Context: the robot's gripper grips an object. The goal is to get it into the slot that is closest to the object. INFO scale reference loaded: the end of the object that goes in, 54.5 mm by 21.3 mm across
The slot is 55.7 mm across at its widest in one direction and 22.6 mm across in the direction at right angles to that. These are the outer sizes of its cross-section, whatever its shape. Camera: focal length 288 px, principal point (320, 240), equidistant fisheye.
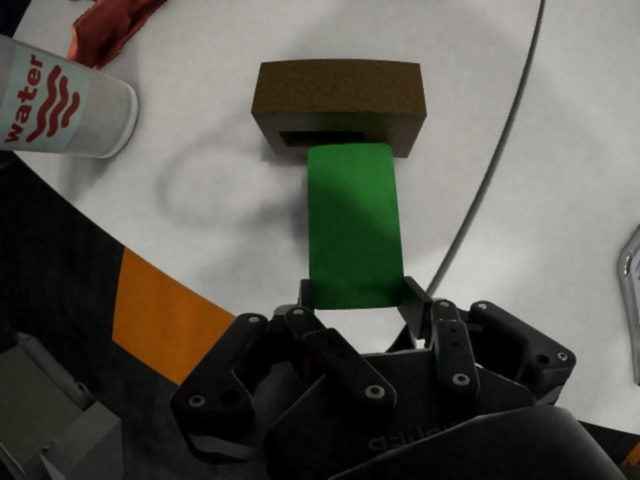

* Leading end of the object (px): (349, 150)
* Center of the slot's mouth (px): (322, 139)
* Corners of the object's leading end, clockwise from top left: (311, 145), (387, 142), (383, 156), (314, 159)
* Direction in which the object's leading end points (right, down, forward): [-0.03, -0.98, 0.18]
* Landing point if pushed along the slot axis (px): (349, 144)
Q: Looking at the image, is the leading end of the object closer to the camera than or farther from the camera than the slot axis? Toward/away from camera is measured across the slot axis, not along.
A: Farther
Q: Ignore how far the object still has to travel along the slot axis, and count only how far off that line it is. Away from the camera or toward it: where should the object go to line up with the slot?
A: Toward it
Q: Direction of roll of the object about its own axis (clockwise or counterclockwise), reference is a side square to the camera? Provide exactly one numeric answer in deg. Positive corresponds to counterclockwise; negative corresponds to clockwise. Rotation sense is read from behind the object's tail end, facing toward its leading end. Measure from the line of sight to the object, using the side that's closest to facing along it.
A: -2
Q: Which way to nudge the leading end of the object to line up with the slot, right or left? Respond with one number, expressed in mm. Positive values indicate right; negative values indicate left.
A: -18.3
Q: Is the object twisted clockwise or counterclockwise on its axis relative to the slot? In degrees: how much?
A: 0 degrees
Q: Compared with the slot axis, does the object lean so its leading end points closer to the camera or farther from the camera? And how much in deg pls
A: 2 degrees farther
